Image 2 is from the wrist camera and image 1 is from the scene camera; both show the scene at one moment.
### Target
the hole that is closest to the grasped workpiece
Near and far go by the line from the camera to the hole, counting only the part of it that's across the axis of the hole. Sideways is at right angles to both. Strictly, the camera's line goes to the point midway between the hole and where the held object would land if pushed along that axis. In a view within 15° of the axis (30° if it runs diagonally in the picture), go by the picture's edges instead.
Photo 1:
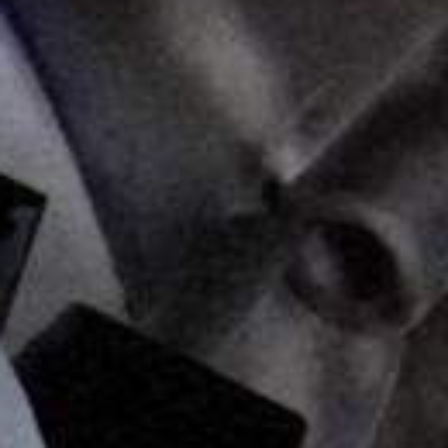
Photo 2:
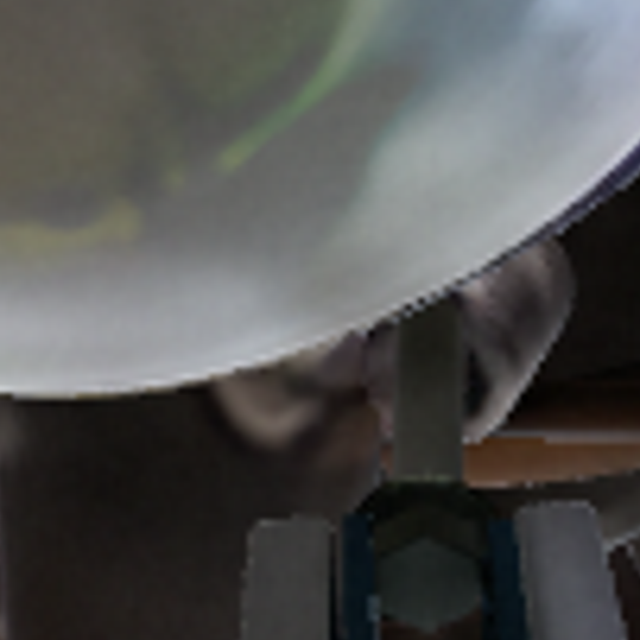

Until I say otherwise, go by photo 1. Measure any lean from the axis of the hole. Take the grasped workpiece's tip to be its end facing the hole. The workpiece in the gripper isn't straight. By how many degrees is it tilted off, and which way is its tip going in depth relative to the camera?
16°, tip away from the camera
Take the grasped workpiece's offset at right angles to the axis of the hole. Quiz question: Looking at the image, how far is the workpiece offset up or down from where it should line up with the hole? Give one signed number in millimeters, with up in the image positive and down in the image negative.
+5.9 mm
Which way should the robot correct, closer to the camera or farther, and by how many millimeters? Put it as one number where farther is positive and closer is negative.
-1.8 mm
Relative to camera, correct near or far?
Near
